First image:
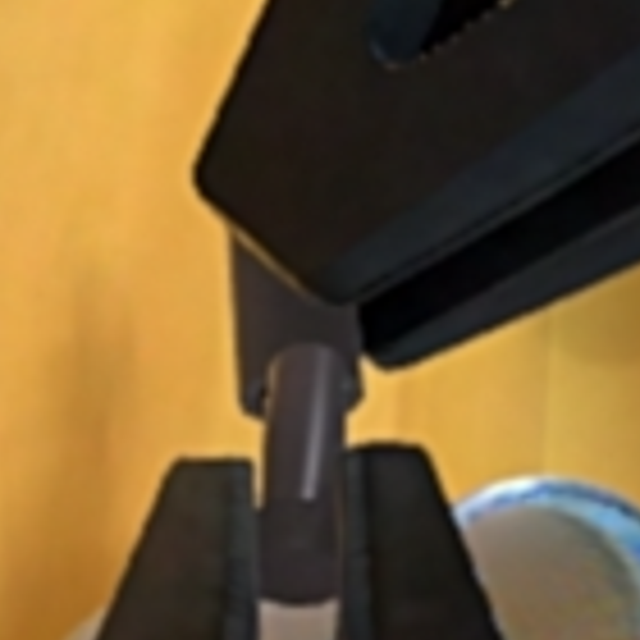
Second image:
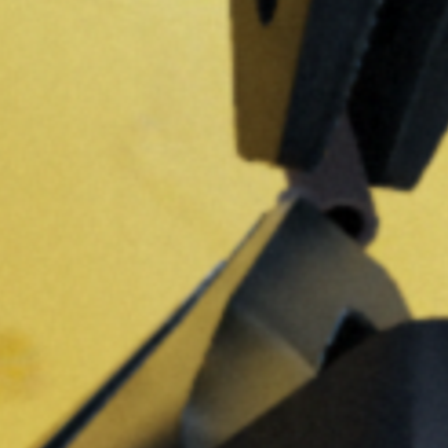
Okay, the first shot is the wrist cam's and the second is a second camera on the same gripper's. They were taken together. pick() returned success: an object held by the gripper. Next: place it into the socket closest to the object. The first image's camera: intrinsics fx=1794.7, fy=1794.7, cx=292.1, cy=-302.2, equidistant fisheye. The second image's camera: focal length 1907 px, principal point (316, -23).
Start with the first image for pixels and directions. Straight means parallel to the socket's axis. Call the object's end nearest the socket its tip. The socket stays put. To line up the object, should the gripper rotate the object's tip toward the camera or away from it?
Rotate the tip 9° toward the camera.
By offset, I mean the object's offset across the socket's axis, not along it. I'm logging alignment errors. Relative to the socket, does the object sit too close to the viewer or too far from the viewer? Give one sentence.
It sits too close to the viewer.
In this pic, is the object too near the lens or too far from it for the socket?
Too near
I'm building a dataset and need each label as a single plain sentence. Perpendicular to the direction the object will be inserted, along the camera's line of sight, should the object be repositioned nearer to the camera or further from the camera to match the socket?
It should be repositioned further from the camera.
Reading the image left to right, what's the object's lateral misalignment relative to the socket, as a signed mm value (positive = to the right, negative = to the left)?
+0.6 mm
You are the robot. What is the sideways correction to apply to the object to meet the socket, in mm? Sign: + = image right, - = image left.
-0.6 mm
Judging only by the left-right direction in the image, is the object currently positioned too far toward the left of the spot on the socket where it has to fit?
No
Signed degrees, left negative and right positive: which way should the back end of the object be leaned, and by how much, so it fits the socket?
+6°
